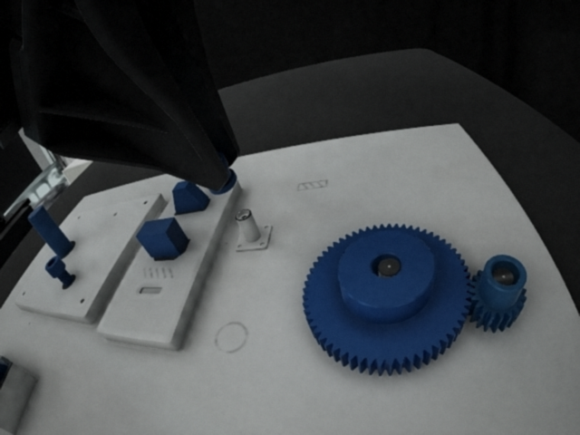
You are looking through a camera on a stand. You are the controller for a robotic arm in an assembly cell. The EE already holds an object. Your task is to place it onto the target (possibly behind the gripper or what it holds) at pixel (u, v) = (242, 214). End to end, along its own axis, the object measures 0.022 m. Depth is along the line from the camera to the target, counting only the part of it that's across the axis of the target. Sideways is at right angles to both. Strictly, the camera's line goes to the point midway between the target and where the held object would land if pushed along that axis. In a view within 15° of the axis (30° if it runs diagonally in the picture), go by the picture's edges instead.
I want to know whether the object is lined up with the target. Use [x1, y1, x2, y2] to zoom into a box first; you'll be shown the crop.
[170, 150, 270, 250]
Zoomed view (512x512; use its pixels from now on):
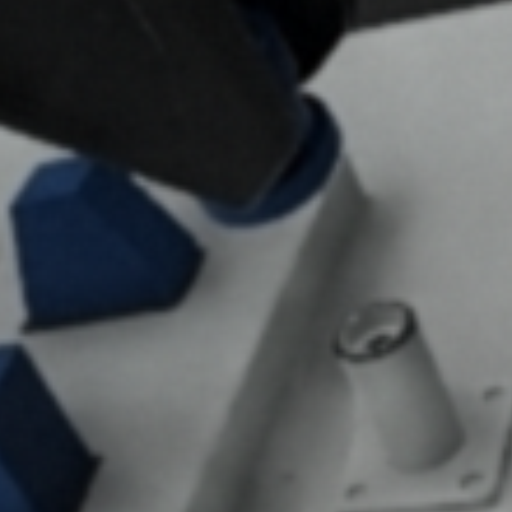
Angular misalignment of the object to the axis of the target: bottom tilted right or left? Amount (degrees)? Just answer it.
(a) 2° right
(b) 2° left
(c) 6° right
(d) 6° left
c
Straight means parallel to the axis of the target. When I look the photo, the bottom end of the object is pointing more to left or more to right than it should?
right
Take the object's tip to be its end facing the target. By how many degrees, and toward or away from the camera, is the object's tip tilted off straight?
11 degrees, away from the camera.
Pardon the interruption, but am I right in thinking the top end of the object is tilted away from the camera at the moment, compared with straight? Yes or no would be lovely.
No
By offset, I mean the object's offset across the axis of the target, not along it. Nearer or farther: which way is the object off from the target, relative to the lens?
Farther
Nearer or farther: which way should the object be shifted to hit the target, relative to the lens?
Nearer
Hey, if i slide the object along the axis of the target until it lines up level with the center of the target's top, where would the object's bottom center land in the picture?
(346,330)
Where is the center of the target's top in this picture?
(372,328)
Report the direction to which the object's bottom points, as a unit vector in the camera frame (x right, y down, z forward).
[0.27, 0.59, 0.76]
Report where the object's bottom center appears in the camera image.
(271,169)
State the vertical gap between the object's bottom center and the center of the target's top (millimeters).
19 mm
